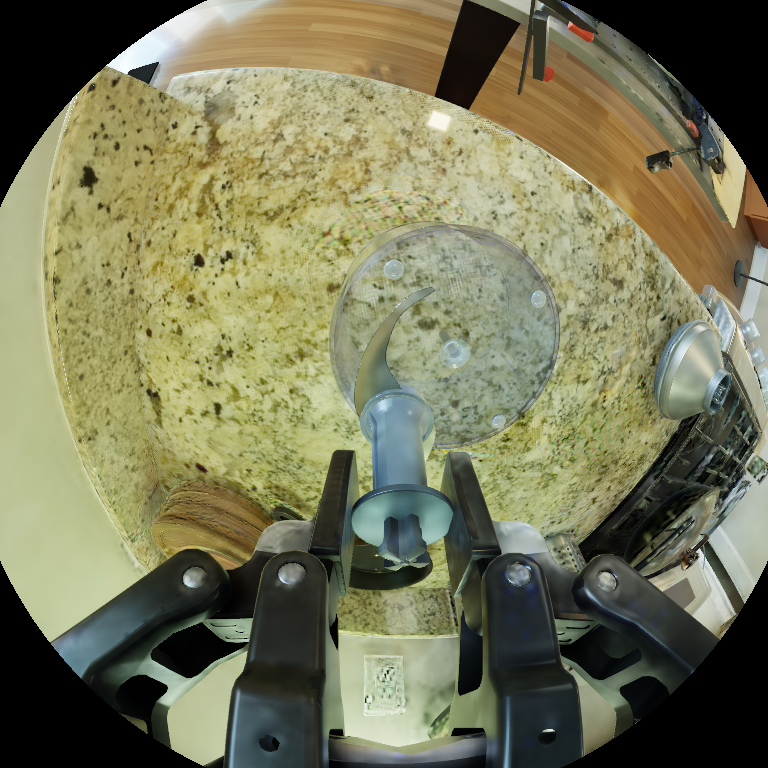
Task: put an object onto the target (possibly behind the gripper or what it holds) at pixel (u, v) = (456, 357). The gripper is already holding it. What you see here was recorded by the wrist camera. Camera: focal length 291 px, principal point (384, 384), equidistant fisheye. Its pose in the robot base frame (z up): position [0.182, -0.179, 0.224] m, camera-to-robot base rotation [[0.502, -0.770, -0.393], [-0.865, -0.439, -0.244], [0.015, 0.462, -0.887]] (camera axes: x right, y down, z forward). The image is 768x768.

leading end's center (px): (396, 411)
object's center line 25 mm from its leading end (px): (398, 449)
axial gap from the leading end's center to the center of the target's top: 19 mm
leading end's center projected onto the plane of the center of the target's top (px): (394, 389)

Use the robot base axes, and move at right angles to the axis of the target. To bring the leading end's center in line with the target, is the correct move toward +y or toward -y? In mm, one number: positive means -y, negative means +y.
16

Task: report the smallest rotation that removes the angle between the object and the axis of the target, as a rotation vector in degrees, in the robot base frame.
[2, -1, 0]

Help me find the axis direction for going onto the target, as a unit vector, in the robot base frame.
[0.00, 0.00, -1.00]

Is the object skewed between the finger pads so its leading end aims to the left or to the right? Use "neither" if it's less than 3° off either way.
neither

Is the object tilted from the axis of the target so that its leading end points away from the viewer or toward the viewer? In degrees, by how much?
2° away

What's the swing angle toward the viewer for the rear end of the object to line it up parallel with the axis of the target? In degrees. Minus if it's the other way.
-2

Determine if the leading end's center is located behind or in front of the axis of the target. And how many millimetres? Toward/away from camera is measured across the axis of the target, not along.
6 mm behind

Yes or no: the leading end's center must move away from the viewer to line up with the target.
no

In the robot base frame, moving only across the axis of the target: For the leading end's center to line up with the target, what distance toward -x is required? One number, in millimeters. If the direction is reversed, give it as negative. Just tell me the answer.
-28
